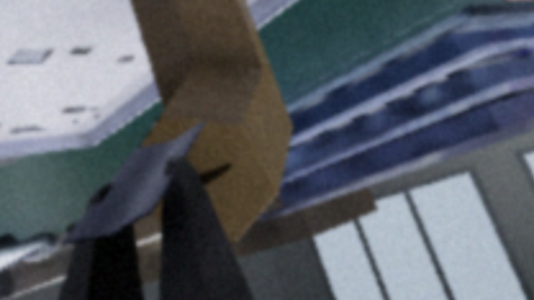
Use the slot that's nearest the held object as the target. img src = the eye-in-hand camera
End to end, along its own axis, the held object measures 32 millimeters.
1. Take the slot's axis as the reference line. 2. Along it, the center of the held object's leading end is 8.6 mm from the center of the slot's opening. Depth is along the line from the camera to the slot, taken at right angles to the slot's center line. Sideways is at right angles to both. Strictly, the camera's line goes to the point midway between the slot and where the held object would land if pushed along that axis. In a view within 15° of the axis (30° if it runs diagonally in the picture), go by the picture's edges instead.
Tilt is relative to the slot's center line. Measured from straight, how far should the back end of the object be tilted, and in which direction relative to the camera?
6°, away from the camera
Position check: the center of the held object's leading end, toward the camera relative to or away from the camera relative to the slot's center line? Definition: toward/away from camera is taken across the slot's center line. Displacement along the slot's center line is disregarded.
Toward
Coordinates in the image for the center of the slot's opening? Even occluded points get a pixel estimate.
(199, 180)
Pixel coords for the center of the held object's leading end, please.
(171, 138)
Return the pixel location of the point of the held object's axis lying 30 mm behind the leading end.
(112, 226)
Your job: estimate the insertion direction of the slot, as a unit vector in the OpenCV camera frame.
[0.22, -0.35, 0.91]
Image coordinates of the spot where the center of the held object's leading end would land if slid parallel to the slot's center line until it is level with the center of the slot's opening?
(183, 117)
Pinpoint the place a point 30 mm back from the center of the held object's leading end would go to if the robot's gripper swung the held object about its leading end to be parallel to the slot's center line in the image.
(108, 243)
